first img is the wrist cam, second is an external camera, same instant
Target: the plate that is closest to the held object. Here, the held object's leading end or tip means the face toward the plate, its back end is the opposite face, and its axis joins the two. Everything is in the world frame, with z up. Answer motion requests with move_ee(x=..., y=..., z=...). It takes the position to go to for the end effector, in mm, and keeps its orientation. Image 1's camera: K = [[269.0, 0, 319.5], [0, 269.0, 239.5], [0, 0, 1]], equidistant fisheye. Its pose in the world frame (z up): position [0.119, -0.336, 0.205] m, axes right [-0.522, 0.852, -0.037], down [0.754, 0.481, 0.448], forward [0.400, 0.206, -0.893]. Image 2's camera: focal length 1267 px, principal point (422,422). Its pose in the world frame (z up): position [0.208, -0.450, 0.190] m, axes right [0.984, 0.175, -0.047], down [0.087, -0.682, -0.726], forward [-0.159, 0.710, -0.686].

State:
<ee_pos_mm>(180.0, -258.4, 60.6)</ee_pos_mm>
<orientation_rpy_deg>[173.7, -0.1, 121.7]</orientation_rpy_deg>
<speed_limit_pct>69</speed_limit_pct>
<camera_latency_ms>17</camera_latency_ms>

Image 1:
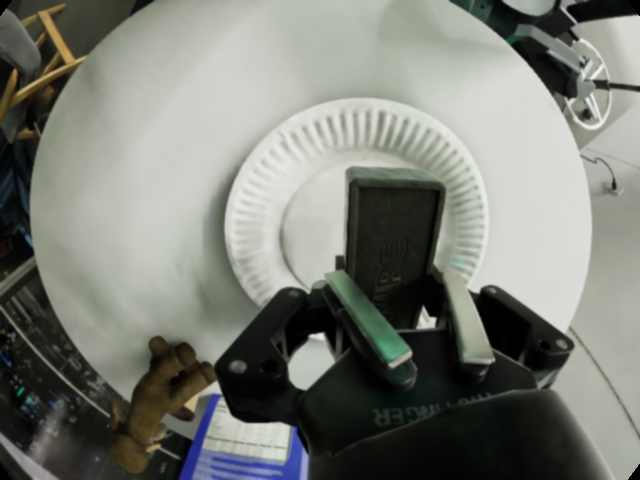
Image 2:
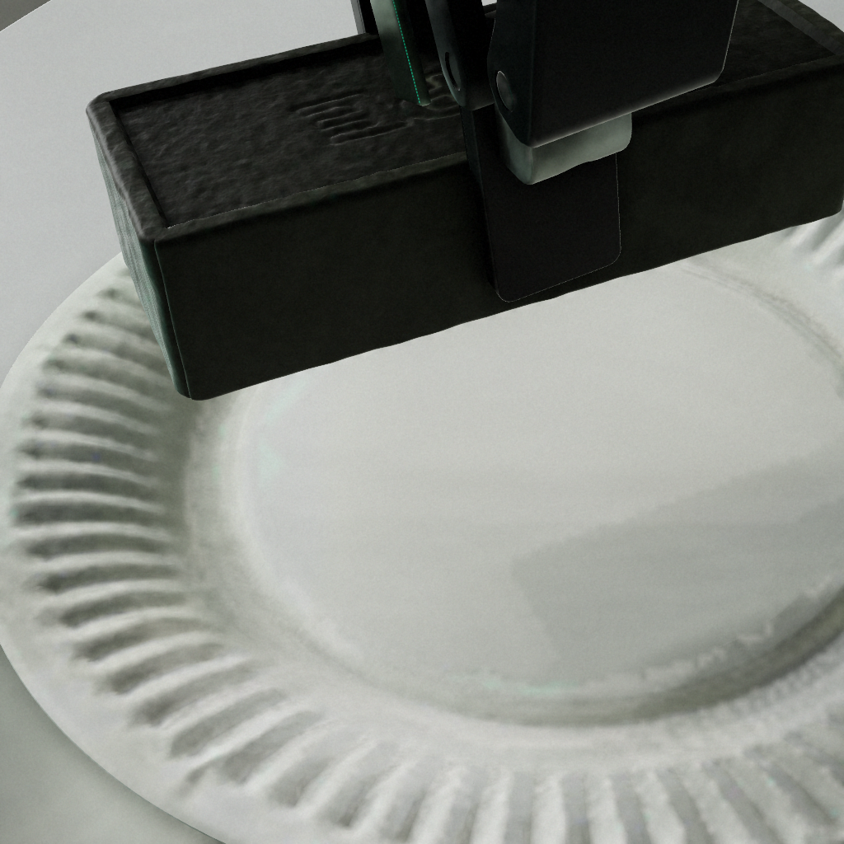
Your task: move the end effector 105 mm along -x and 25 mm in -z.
move_ee(x=75.0, y=-258.4, z=35.6)

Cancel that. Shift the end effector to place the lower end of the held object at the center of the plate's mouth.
move_ee(x=189.7, y=-253.7, z=19.5)
